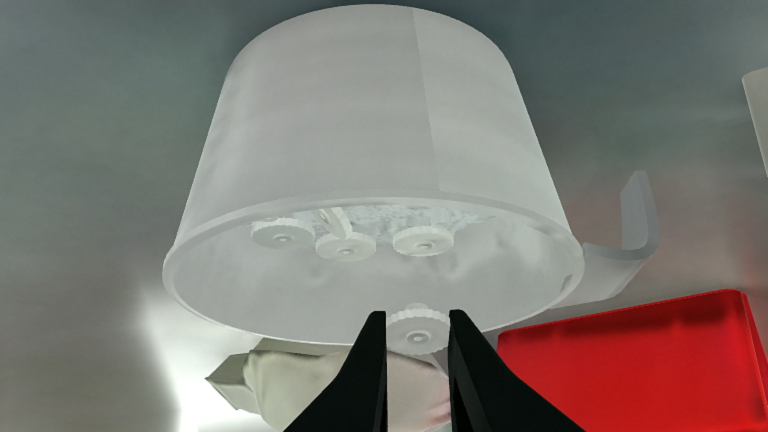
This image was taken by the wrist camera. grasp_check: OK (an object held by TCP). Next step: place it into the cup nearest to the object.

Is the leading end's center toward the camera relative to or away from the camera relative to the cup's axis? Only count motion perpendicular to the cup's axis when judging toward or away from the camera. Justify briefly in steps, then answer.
Leading end at (416,309), cup at (374,289)
Gap along the axis ≈ 5.3 mm
Pushed straight in, it lands at (415,286)
Its miss has a component of 1.5 px toward the camera
Scale that way ≈ 1.49 px/mm
Offset = 1.5 / 1.49 = 1.0 mm
=> toward
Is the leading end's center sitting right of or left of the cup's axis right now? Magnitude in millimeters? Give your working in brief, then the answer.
Leading end at (416,309), cup at (374,289)
Gap along the axis ≈ 5.3 mm
Pushed straight in, it lands at (415,286)
Its miss has a component of 40.6 px right
Scale that way ≈ 4.43 px/mm
Offset = 40.6 / 4.43 = 9.2 mm
=> right, 9.2 mm
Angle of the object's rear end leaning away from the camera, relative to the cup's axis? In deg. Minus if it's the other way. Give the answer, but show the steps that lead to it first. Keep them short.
Leading end at (416,309)
10 mm back along its center line: (418,348)
If it were straight, that would be at (418,353)
The difference has a component of 3.2 px toward the camera
At about 1.23 px/mm, that's 3.2 / 1.23 = 2.6 mm
Its rear end leans asin(2.6 / 10) = 15° that way, so its leading end points away from the camera
=> -15
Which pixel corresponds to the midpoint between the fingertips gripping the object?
(416,331)
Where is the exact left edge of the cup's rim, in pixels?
(180,296)
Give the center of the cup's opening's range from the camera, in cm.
18.0 cm
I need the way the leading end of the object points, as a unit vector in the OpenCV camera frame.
[-0.01, -0.77, 0.64]
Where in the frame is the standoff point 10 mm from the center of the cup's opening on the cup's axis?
(376,332)
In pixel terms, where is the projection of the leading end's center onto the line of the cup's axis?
(375,312)
